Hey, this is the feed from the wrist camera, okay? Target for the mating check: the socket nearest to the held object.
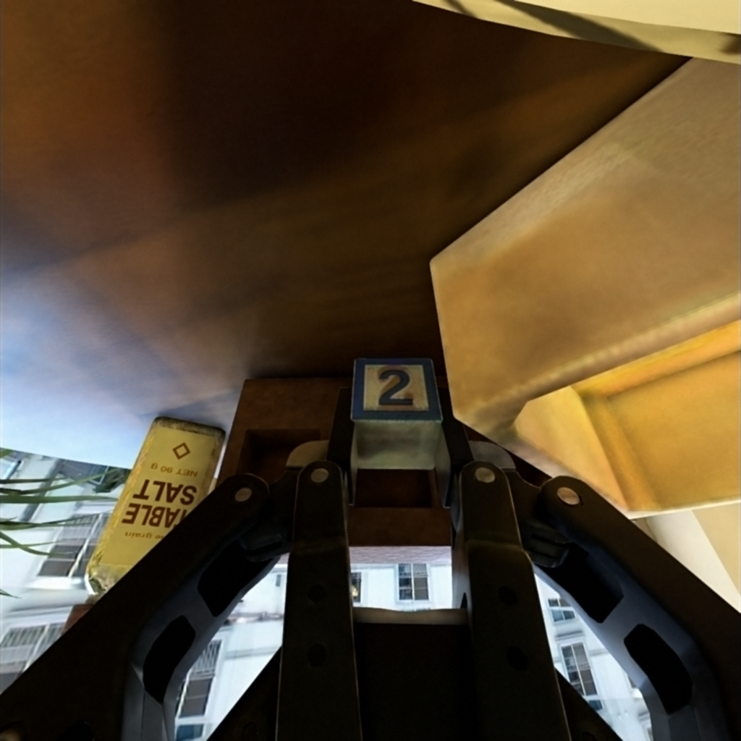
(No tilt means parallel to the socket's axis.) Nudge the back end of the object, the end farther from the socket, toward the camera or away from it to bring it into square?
Toward the camera
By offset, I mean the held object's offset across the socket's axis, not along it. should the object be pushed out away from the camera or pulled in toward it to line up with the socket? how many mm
pulled in toward the camera, 8.1 mm
